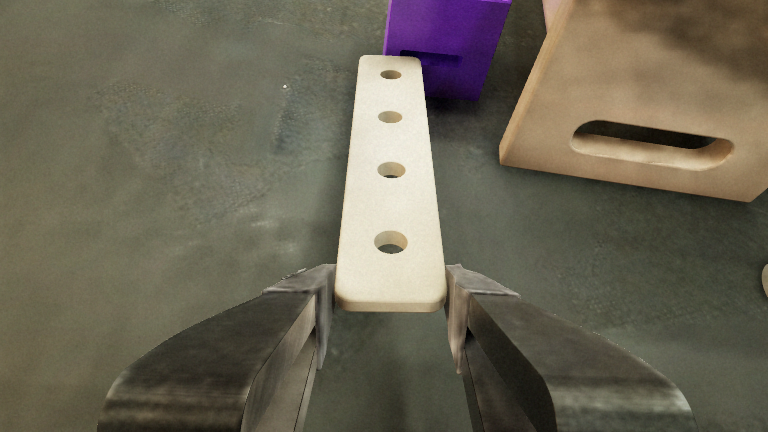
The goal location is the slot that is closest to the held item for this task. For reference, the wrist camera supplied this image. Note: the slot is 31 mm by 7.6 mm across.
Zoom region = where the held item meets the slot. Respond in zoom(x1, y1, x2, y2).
zoom(290, 0, 550, 260)
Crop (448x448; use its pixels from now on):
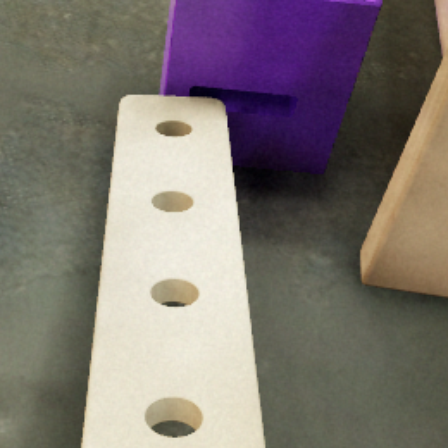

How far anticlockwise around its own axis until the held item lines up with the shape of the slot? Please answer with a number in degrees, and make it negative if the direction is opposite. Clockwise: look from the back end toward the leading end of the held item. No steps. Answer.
-4

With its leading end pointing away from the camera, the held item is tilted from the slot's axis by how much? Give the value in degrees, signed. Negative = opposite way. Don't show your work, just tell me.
14

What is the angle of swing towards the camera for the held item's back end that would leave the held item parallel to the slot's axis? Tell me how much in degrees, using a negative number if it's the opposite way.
-14

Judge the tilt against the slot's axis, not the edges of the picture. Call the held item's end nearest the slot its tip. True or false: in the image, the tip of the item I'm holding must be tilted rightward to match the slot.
True

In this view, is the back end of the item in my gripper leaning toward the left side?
No

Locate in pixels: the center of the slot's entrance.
[242, 101]

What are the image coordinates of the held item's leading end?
[171, 105]

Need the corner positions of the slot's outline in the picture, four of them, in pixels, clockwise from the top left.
[190, 85], [298, 96], [292, 118], [187, 107]

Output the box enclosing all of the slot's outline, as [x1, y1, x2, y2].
[187, 85, 298, 118]

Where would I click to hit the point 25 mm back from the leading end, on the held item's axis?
[171, 145]

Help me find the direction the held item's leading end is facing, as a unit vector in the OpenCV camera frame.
[0.01, -0.66, 0.75]

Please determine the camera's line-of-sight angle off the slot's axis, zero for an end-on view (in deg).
38°

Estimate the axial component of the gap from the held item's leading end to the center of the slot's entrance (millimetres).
1.1 mm

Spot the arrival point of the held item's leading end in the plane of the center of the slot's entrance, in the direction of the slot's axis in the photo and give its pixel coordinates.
[171, 102]

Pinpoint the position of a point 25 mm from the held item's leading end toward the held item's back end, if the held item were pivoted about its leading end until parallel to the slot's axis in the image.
[169, 164]
